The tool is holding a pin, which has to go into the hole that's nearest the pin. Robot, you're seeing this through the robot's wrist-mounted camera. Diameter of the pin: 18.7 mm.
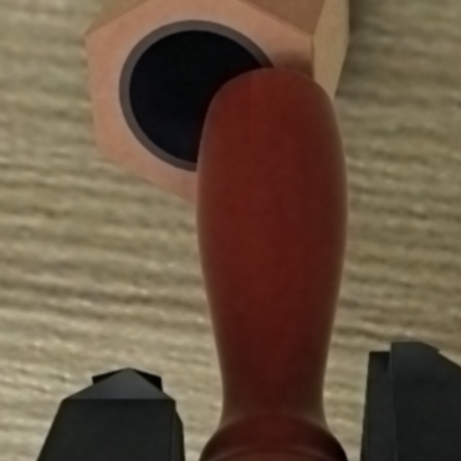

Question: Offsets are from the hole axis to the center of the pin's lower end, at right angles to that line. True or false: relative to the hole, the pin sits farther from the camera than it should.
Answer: False
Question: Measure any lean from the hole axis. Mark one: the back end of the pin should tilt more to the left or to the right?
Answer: left
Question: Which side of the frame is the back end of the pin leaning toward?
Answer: Right
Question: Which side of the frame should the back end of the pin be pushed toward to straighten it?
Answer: Left
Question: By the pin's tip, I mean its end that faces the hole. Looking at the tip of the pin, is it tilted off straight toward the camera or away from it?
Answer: Toward
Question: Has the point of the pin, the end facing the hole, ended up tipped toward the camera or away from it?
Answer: Toward the camera
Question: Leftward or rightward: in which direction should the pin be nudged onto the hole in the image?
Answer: Leftward
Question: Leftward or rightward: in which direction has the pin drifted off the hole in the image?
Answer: Rightward
